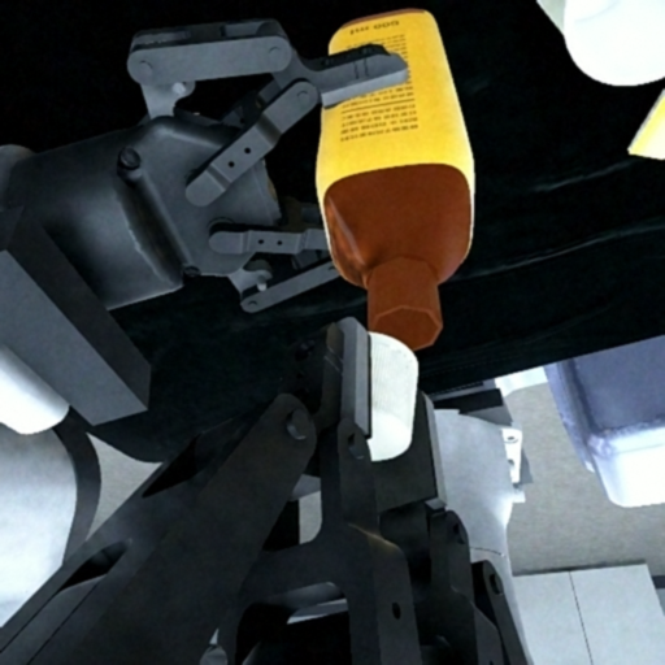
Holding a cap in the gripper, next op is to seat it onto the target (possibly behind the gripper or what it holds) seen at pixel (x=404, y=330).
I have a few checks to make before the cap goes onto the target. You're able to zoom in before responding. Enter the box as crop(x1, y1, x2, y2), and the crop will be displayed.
crop(250, 200, 490, 440)
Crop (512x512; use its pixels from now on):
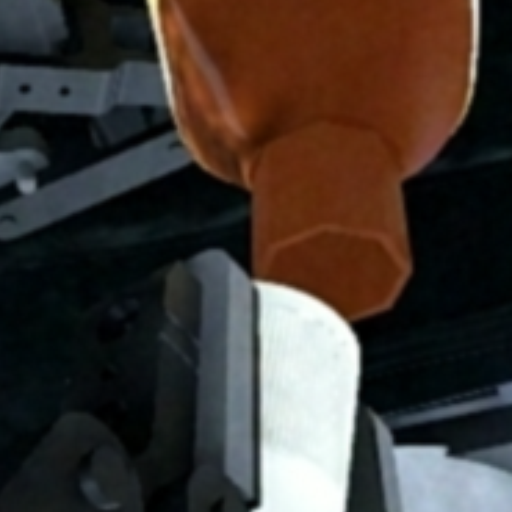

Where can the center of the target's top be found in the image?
(331, 277)

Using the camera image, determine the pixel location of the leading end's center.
(256, 347)

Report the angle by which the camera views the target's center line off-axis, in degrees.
49°

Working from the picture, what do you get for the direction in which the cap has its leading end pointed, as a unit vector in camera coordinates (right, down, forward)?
[0.19, -0.74, 0.64]

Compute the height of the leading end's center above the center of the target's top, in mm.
11.9 mm

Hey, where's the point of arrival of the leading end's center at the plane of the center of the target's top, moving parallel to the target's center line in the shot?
(256, 284)

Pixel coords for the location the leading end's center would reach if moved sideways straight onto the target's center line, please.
(335, 341)

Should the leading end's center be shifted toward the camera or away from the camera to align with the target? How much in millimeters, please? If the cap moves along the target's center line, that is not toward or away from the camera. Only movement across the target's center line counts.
toward, 1.0 mm

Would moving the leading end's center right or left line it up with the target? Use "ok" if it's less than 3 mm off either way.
right

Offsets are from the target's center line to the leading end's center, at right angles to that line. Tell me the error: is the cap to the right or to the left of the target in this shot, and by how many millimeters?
To the left, 11.1 millimeters

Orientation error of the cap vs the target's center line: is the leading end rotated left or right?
right
